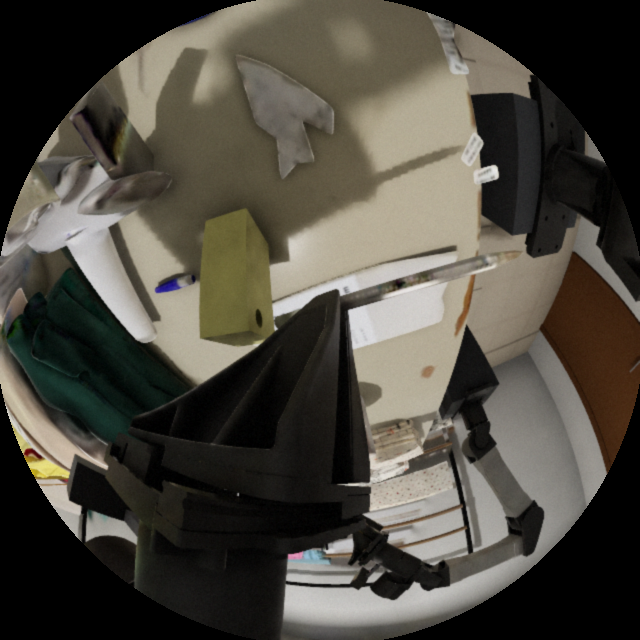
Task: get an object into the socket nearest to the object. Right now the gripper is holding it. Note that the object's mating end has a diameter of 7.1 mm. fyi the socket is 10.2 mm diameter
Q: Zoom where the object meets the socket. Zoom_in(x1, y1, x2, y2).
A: zoom_in(240, 280, 340, 380)
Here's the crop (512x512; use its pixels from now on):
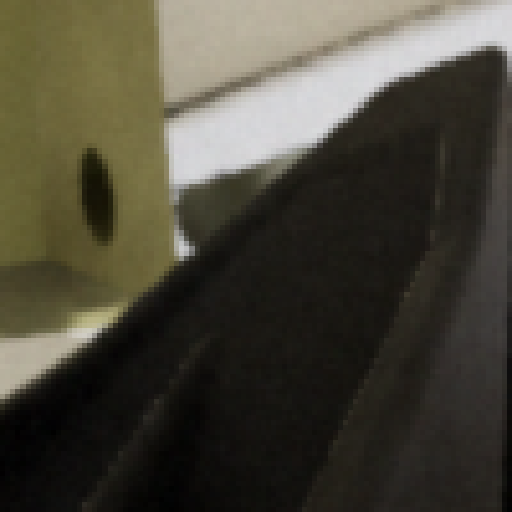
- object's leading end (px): [197, 220]
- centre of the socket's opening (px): [98, 196]
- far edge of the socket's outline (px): [113, 194]
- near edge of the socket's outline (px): [81, 198]
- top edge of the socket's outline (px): [90, 146]
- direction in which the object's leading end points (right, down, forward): [-0.88, 0.25, 0.40]
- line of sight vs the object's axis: 56°
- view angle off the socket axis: 71°
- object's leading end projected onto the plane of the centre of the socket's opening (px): [108, 234]
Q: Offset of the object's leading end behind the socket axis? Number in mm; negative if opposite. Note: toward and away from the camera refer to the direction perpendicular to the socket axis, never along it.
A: +1.3
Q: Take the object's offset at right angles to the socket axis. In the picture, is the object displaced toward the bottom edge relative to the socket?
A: Yes
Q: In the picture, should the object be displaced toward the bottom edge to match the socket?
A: No
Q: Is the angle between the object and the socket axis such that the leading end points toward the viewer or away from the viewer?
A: away
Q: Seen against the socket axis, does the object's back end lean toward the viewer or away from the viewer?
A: toward
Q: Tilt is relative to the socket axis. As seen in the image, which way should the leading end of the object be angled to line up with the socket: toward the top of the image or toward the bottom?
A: top
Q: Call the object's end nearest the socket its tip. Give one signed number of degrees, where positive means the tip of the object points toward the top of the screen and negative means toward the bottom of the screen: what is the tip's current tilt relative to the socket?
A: -7
